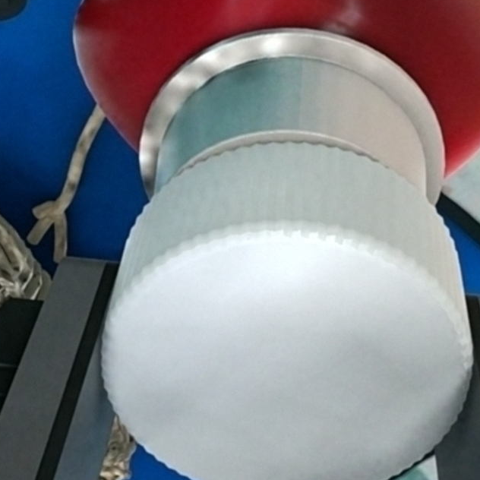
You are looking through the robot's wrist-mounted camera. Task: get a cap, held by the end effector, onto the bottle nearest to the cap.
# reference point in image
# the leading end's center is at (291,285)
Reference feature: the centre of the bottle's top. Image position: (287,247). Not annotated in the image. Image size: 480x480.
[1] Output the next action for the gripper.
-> Shift the cap 4.9 mm closer to the camera. Then guide it straight on.
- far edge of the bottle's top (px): (281,348)
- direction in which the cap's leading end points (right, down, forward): [-0.01, -0.54, 0.84]
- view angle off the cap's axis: 39 degrees
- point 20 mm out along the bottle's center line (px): (279,367)
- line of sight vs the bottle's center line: 38 degrees
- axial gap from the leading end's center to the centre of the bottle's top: 1.1 mm
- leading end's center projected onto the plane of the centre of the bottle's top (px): (292,279)
